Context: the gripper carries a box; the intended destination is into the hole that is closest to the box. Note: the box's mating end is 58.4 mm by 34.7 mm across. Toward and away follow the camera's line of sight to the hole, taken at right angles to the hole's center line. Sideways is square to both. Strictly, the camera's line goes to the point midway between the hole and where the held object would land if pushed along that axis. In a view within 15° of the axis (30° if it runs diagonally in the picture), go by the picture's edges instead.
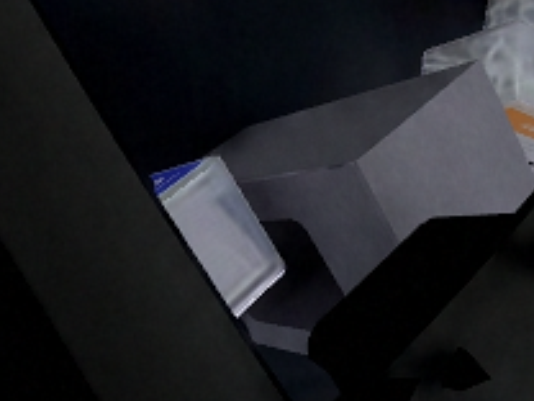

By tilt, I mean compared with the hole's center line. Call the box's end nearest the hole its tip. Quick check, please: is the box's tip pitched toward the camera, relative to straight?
No

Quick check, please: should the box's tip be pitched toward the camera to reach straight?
Yes

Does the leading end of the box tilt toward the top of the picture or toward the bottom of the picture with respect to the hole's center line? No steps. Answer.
up

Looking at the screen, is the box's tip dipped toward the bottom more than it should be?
No

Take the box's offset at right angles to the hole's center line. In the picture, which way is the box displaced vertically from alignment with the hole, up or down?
Up

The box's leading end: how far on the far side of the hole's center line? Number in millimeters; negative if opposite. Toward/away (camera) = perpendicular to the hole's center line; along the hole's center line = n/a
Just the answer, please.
1.3

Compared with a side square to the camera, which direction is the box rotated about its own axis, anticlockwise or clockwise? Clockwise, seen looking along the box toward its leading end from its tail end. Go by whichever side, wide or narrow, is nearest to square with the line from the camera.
clockwise

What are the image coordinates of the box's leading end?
(202, 217)

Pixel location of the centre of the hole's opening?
(272, 277)

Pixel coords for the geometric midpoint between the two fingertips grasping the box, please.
(150, 282)

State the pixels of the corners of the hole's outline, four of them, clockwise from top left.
(192, 224), (300, 218), (371, 341), (251, 320)

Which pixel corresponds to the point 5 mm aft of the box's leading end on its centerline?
(189, 228)

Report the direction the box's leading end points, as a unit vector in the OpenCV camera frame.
[0.67, -0.51, 0.54]

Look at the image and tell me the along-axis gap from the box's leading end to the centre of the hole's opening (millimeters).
4.8

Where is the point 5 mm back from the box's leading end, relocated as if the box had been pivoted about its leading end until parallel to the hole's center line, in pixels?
(189, 228)

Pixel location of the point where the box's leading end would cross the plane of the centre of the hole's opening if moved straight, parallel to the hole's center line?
(215, 208)
